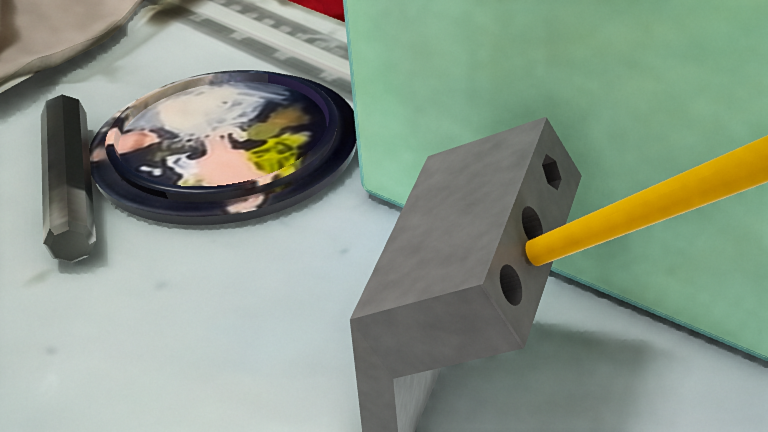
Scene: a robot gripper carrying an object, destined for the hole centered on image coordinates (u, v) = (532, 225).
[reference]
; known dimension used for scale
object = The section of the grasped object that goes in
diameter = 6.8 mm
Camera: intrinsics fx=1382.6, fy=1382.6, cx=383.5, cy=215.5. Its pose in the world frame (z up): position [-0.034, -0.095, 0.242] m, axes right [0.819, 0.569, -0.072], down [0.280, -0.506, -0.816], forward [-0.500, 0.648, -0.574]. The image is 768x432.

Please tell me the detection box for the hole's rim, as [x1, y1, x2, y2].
[521, 206, 543, 245]
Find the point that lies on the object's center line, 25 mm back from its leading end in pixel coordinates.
[625, 216]
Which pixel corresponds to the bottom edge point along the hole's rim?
[538, 245]
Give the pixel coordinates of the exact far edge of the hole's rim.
[541, 223]
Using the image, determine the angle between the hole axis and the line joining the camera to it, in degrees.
63
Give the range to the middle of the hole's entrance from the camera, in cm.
32.6 cm
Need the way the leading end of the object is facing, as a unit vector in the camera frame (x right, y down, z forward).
[-0.74, 0.34, 0.58]
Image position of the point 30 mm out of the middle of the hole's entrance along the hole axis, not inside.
[648, 192]
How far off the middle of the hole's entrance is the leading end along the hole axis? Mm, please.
1.4 mm
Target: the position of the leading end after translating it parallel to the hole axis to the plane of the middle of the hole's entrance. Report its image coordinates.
[528, 254]
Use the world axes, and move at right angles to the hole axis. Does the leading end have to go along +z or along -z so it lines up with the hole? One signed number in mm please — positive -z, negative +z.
-2.3
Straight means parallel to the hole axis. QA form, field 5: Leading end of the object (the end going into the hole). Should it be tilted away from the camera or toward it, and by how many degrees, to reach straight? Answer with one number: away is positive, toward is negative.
-3°
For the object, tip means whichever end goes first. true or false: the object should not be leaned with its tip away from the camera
true
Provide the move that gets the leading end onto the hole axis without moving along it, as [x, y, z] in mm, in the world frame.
[-3.3, 7.6, 2.3]
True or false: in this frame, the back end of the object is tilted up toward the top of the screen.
True
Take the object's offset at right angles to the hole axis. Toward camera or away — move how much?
5.9 mm away from the camera.
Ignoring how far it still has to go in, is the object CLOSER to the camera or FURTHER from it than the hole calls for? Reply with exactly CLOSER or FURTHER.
CLOSER
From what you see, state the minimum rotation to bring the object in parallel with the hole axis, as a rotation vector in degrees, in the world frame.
[-2, 6, 0]
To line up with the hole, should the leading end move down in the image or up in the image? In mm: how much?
6.2 mm up
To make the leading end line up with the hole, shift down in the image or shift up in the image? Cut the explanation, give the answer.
Up
